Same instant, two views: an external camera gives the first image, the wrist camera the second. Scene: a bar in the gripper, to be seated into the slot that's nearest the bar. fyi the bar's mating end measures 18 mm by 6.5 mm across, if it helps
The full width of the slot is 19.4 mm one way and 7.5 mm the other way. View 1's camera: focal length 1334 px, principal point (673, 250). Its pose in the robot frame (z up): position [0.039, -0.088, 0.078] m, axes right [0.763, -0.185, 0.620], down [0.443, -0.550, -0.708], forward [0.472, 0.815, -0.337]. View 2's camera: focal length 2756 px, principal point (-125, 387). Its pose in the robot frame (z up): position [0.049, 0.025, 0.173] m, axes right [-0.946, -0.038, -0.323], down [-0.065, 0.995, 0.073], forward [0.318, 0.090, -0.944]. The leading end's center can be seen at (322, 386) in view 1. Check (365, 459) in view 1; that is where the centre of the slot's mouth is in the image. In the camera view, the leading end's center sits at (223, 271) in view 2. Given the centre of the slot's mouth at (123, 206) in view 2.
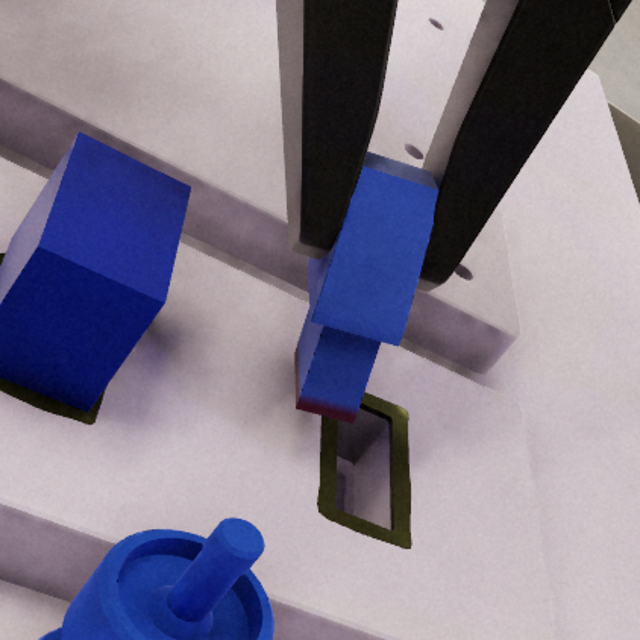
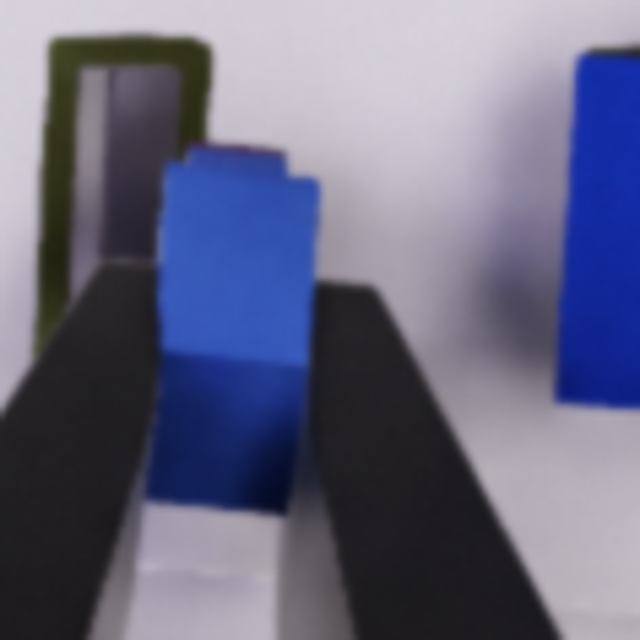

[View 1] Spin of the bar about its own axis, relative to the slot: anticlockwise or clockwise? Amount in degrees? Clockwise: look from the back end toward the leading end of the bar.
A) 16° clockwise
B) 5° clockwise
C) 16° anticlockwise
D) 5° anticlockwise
B

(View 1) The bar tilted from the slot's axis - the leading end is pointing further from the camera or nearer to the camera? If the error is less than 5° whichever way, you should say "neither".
nearer

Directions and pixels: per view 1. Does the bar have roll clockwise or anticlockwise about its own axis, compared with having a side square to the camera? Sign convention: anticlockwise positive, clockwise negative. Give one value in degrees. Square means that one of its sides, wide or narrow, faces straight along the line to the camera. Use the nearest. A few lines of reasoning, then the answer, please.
Across its leading end, its midline runs from (294, 379) to (350, 393)
Square to the camera, that would run from (294, 377) to (350, 394)
So it's rolled about 8° anticlockwise
=> 8

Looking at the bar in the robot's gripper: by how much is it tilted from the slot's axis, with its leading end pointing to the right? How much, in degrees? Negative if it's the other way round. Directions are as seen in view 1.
18
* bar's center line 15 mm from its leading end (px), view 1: (365, 263)
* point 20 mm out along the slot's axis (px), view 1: (465, 339)
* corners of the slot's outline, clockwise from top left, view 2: (76, 63), (183, 66), (170, 349), (64, 342)
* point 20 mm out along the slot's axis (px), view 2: (46, 209)
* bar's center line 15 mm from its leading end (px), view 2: (224, 357)
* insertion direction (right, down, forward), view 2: [0.32, -0.07, 0.94]
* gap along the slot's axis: 3.9 mm
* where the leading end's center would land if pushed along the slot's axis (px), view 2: (235, 269)
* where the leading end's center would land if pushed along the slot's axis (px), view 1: (304, 409)

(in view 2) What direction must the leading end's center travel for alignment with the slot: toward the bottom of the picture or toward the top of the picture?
up

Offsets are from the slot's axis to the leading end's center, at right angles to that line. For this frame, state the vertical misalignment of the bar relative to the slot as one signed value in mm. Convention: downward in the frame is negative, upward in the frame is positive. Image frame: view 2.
-4.3 mm

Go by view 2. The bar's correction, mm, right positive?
-7.8 mm

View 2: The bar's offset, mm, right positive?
7.8 mm
